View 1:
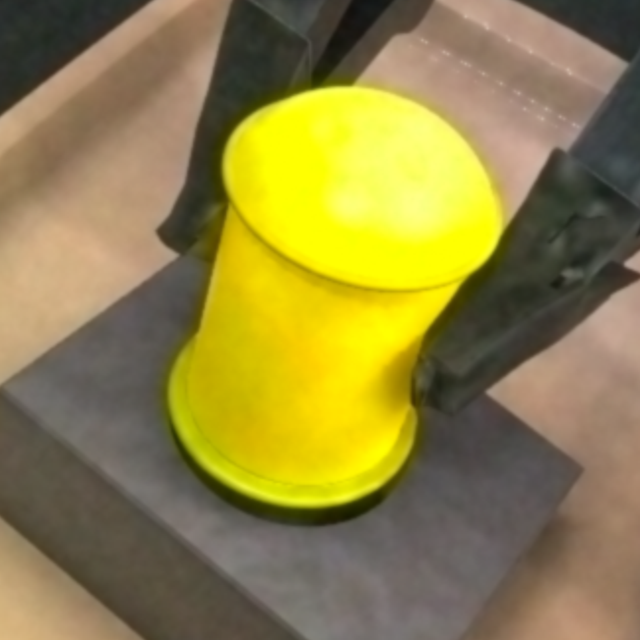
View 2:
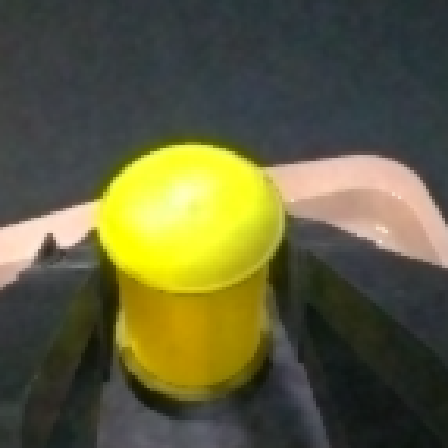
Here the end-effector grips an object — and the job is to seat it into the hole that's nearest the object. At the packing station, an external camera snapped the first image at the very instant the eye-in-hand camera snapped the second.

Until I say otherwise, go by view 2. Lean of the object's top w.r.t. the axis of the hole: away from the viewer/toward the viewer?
toward
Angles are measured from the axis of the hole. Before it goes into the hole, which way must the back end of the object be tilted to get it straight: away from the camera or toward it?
The back end must be tilted 2° away from the camera.
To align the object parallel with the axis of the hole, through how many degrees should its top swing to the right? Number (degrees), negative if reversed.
-4
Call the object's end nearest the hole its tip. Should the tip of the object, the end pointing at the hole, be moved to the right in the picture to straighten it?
Yes
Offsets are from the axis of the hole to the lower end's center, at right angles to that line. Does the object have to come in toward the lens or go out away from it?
in
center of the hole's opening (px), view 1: (294, 414)
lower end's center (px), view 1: (294, 404)
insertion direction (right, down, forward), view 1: [-0.35, 0.67, 0.66]
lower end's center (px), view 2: (193, 330)
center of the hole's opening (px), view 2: (195, 348)
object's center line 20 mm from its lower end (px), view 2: (192, 280)
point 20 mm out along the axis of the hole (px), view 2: (186, 299)
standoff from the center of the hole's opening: 4.5 mm
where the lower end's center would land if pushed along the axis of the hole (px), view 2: (195, 340)
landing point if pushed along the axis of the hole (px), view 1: (285, 423)
